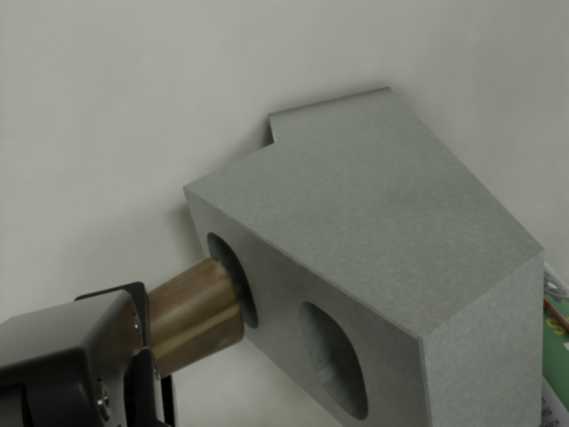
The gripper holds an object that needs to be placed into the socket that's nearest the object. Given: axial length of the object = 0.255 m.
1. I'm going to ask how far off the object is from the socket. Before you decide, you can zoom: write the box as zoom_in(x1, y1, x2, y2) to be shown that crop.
zoom_in(120, 180, 320, 380)
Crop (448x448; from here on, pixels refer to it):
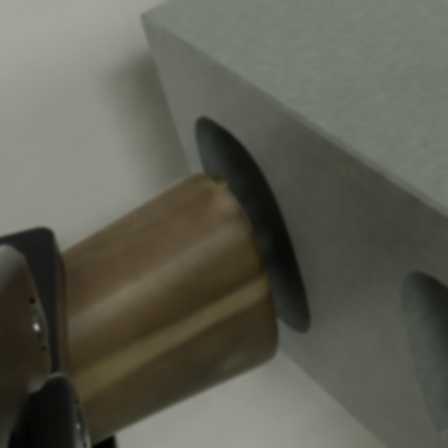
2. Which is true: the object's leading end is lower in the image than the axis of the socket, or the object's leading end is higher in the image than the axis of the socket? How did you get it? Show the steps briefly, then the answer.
Leading end at (241, 264), socket at (252, 227)
Gap along the axis ≈ 4.3 mm
Pushed straight in, it lands at (264, 250)
Its miss has a component of 26.3 px toward the bottom of the picture
Scale that way ≈ 6.47 px/mm
Offset = 26.3 / 6.47 = 4.1 mm
Answer: Lower
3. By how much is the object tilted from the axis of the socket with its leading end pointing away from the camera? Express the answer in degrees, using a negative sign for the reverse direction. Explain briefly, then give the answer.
Leading end at (241, 264)
20 mm back along its center line: (126, 324)
If it were straight, that would be at (127, 330)
The difference has a component of 1.4 px nearer to the camera
At about 1.28 px/mm, that's 1.4 / 1.28 = 1.1 mm
Its rear end leans asin(1.1 / 20) = 3° that way, so its leading end points further from the camera
Answer: 3
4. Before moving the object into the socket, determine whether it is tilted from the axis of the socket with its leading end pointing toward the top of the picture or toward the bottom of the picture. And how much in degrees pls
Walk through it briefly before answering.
Leading end at (241, 264)
20 mm back along its center line: (126, 324)
If it were straight, that would be at (127, 330)
The difference has a component of 6.6 px toward the top of the picture
At about 6.83 px/mm, that's 6.6 / 6.83 = 1.0 mm
Its rear end leans asin(1.0 / 20) = 3° that way, so its leading end points toward the bottom of the picture
Answer: 3° down
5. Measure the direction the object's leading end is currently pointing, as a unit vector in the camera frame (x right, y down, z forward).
[0.80, -0.37, 0.46]
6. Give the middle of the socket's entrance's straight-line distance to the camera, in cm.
20.9 cm
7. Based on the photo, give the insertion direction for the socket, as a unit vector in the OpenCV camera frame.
[0.80, -0.43, 0.42]
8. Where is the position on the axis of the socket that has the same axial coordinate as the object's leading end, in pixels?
(229, 240)
